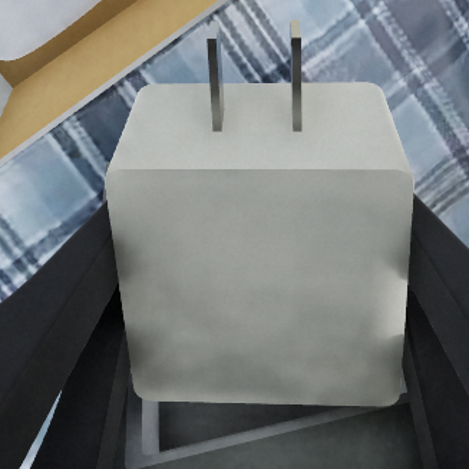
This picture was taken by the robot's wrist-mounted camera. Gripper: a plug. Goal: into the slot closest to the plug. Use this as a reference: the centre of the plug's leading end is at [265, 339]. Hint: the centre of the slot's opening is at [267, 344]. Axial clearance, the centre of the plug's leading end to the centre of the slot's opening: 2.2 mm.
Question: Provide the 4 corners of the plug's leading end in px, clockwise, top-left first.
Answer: [161, 283], [372, 286], [397, 409], [136, 403]
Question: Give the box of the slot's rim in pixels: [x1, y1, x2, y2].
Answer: [141, 258, 411, 456]
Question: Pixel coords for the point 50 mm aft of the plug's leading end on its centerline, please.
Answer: [257, 115]
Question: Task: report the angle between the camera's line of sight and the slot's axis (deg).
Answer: 26°
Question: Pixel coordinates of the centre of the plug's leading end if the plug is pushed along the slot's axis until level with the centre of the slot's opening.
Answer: [266, 345]
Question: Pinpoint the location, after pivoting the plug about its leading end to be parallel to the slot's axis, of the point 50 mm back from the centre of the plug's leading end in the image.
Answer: [251, 149]
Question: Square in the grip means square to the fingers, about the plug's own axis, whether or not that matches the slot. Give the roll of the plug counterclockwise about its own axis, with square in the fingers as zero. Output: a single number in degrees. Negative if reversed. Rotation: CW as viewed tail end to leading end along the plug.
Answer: -1
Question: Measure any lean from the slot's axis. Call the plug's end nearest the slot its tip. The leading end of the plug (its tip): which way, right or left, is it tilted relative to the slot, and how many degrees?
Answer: Left, 2°
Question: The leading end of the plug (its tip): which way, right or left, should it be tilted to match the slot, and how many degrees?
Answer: Right, 2°
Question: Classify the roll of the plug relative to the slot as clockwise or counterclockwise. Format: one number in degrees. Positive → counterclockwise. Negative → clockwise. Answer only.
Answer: -11
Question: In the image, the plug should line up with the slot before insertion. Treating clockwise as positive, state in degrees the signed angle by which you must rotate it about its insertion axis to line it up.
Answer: -11°
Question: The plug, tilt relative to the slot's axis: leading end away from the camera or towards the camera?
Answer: Towards
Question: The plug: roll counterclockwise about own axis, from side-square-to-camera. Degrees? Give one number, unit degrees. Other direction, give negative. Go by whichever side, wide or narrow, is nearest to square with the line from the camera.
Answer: -2
